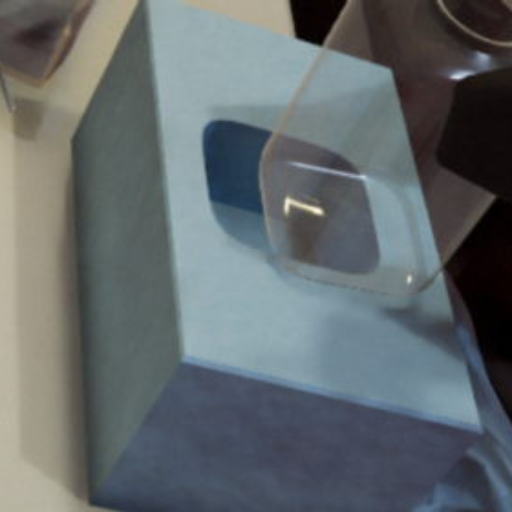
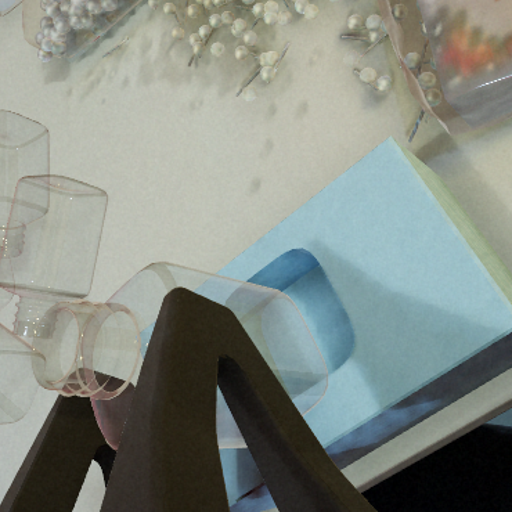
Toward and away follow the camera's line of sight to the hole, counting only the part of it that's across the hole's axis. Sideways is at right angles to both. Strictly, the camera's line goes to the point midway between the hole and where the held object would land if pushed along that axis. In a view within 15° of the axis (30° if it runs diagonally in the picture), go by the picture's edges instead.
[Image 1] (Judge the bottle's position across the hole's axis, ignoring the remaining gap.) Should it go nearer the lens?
No

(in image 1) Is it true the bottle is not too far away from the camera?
Yes

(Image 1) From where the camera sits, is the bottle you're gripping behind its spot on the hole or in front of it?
In front

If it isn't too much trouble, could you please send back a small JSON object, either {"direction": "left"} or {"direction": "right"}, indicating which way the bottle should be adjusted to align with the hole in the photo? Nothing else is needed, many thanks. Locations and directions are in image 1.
{"direction": "left"}

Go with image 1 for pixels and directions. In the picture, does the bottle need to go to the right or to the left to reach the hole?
It needs to go to the left.

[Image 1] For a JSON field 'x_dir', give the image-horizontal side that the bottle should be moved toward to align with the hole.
left

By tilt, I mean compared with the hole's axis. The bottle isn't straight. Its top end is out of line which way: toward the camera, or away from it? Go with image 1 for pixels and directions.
toward

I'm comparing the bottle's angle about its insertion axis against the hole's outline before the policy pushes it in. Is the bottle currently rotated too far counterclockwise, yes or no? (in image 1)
Yes.

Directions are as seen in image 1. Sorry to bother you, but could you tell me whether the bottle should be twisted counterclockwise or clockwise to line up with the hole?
Clockwise

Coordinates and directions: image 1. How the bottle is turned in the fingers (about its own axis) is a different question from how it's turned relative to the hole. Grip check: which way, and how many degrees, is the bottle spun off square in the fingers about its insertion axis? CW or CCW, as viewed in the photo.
CCW 3°
